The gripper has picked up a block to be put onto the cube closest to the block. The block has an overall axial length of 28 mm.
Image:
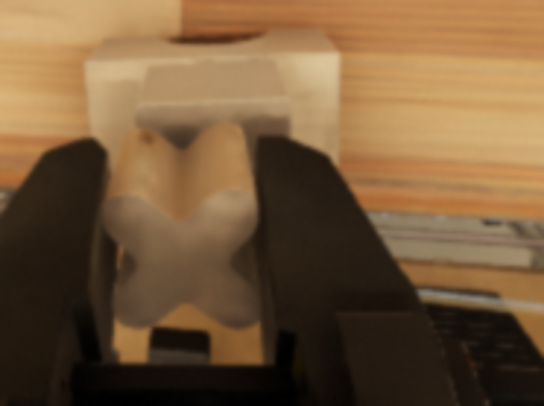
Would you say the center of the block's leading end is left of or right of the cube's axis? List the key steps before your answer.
Leading end at (185, 183), cube at (214, 171)
Gap along the axis ≈ 2.5 mm
Pushed straight on, it lands at (185, 177)
Its miss has a component of 29.0 px left
Scale that way ≈ 5.06 px/mm
Offset = 29.0 / 5.06 = 5.7 mm
Answer: Left
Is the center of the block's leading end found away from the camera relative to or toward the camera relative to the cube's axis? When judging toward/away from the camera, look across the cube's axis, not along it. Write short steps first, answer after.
Leading end at (185, 183), cube at (214, 171)
Gap along the axis ≈ 2.5 mm
Pushed straight on, it lands at (185, 177)
Its miss has a component of 7.6 px away from the camera
Scale that way ≈ 4.61 px/mm
Offset = 7.6 / 4.61 = 1.6 mm
Answer: Away
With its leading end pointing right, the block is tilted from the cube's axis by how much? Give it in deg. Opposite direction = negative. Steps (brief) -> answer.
Leading end at (185, 183)
20 mm back along its center line: (183, 236)
If it were straight, that would be at (180, 236)
The difference has a component of 3.0 px right
At about 6.05 px/mm, that's 3.0 / 6.05 = 0.5 mm
Its back end leans asin(0.5 / 20) = 1° that way, so its leading end points left
Answer: -1
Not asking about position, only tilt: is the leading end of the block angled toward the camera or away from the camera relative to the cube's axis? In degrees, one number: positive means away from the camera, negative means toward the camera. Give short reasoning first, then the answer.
Leading end at (185, 183)
20 mm back along its center line: (183, 236)
If it were straight, that would be at (180, 236)
The difference has a component of 0.1 px away from the camera
At about 5.37 px/mm, that's 0.1 / 5.37 = 0.0 mm
Its back end leans asin(0.0 / 20) = 0° that way
Answer: 0
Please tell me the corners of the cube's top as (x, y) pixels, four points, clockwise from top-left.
(132, 104), (292, 97), (294, 237), (144, 239)
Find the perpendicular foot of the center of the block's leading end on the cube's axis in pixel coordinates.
(214, 177)
